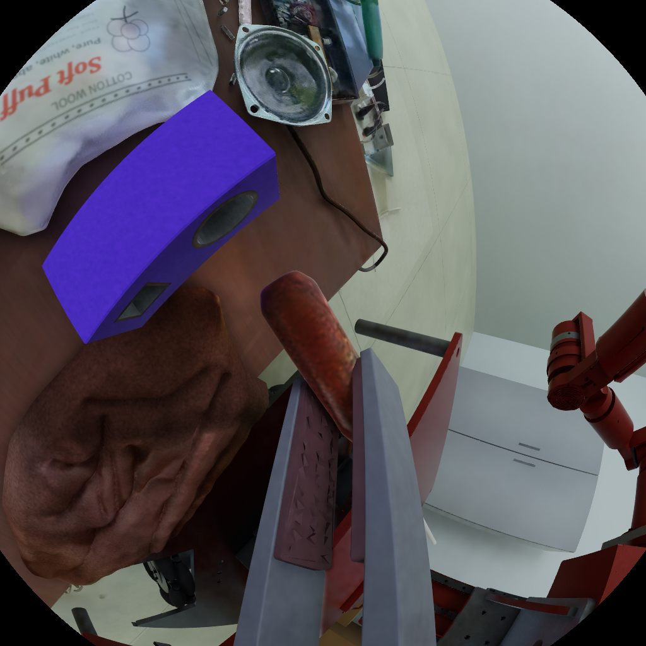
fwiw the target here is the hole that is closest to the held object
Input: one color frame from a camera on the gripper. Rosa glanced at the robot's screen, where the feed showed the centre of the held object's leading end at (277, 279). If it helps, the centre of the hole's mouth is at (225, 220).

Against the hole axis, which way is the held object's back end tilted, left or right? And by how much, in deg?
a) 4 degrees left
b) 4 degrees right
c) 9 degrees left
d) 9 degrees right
c
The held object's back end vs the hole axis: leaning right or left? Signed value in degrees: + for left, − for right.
+9
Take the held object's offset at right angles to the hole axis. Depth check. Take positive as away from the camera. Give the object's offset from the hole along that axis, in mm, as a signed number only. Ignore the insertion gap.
-2
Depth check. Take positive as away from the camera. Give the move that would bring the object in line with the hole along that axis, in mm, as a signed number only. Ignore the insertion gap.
+2
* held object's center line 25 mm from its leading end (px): (321, 352)
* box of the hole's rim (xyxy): [197, 195, 253, 244]
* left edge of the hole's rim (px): (199, 243)
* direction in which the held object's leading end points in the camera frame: [-0.50, -0.85, -0.16]
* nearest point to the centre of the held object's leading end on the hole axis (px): (276, 280)
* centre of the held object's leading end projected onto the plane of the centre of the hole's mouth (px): (225, 218)
